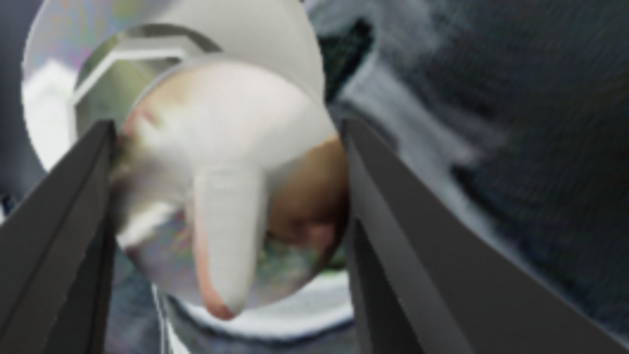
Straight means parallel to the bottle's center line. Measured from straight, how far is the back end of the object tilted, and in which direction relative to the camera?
1.8°, toward the camera

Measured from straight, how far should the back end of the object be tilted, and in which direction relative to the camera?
1.8°, away from the camera

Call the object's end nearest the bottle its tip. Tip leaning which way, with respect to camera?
Away from the camera.

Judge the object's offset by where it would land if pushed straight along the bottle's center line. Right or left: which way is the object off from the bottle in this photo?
It's off to the right.

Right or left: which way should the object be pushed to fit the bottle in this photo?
It should be pushed to the left.
